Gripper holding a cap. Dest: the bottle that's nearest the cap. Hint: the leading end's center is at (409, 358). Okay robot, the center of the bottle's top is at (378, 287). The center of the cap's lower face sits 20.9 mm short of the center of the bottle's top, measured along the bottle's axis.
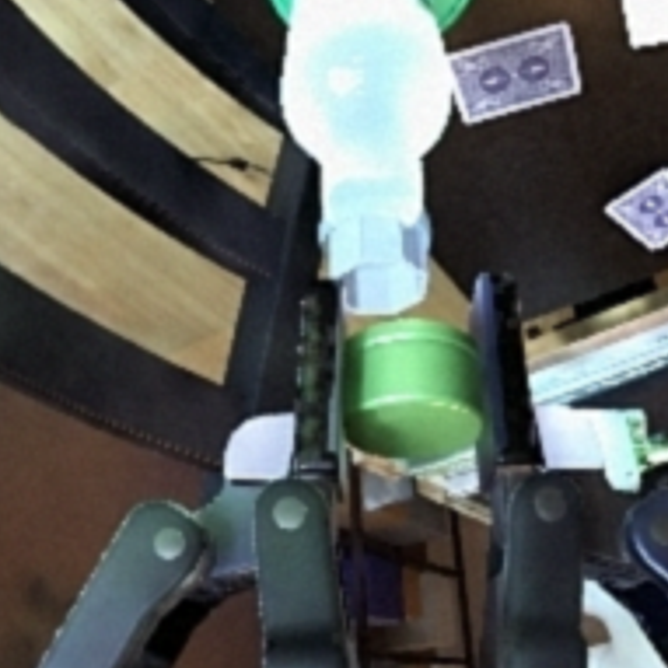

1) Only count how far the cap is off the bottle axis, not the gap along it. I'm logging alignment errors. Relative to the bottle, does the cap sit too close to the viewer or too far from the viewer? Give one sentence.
It sits too close to the viewer.
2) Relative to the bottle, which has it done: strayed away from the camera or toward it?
toward
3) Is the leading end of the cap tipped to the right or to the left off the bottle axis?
Right
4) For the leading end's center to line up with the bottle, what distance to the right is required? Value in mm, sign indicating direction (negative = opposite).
-5.2
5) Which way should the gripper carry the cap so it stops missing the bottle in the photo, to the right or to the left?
It should carry it to the left.
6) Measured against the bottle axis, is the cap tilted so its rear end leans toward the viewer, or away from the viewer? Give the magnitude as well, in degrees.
0.6 deg toward
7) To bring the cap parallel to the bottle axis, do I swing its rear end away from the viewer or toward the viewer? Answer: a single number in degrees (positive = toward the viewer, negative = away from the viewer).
-0.6
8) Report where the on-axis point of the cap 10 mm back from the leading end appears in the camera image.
(411, 404)
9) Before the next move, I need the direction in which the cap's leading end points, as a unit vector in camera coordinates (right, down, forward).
[-0.03, -0.76, 0.65]
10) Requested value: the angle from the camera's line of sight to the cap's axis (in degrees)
59.5
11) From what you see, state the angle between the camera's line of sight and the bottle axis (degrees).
54.0
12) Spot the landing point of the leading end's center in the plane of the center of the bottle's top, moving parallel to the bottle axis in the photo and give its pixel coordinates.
(401, 272)
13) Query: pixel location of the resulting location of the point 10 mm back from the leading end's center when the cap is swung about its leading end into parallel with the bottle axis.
(414, 404)
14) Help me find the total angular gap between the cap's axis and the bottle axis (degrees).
3.3
